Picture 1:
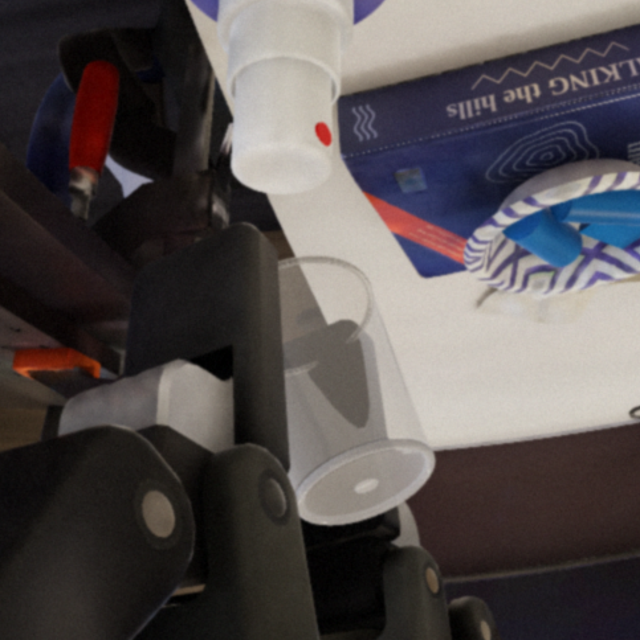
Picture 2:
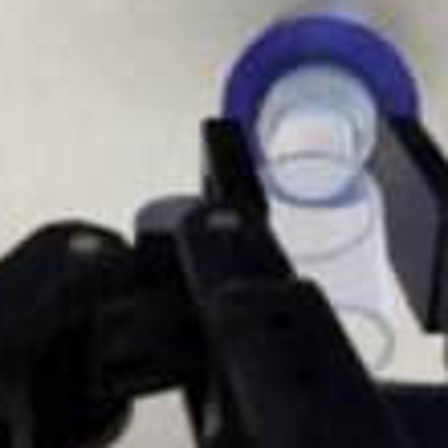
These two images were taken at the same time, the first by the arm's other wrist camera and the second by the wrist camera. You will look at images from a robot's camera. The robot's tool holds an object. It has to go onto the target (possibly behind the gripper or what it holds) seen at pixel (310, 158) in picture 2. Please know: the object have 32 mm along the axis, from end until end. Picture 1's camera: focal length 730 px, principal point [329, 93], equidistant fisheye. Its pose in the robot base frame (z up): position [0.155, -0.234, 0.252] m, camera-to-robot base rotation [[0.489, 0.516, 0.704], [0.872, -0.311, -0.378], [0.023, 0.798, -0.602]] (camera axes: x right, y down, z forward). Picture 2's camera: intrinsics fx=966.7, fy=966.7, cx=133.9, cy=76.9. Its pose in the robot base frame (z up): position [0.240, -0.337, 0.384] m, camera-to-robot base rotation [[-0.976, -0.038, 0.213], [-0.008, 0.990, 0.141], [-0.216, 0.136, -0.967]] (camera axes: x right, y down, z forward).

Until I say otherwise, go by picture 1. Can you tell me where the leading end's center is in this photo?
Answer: [293, 318]

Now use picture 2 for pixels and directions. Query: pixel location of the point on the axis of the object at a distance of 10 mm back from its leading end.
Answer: [313, 247]

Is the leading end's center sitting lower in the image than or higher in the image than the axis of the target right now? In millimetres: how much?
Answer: 2.7 mm lower

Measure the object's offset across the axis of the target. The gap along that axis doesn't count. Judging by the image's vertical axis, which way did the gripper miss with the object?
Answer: Down

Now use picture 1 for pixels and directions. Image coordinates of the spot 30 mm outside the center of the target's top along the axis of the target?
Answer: [279, 338]

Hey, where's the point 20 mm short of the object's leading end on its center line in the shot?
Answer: [336, 419]

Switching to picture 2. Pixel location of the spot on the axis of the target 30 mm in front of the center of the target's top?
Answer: [303, 196]

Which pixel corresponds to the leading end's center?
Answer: [306, 207]

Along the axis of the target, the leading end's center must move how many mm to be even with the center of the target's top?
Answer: 27.4 mm

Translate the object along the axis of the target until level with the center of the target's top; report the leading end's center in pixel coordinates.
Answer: [312, 171]

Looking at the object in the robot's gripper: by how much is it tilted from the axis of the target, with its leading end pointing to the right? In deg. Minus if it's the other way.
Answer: -9.9

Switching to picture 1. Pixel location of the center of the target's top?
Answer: [281, 171]

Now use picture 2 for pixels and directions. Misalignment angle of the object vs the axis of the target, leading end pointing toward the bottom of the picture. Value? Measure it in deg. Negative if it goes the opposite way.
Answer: -26.5

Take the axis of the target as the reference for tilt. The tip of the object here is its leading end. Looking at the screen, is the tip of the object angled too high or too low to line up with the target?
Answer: Too high

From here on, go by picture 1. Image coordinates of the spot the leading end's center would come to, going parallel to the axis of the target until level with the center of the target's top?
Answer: [293, 166]
